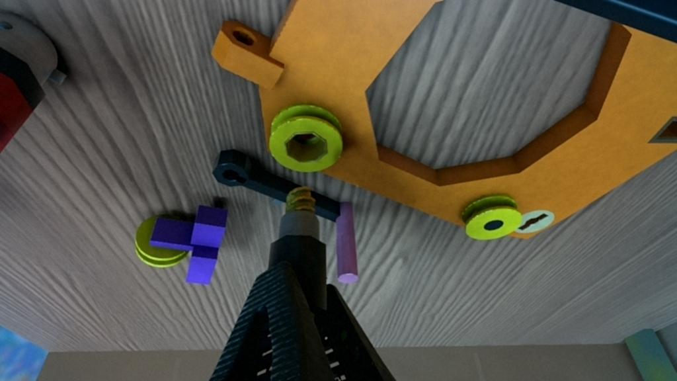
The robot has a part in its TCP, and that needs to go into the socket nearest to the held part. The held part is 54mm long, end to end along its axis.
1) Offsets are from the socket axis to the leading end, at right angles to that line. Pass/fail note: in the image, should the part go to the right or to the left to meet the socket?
To the right

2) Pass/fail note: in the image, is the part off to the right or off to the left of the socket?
Off to the left

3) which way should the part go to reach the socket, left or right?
right

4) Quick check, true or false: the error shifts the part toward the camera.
False

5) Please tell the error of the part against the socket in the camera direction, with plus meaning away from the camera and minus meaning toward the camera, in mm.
+2.8 mm
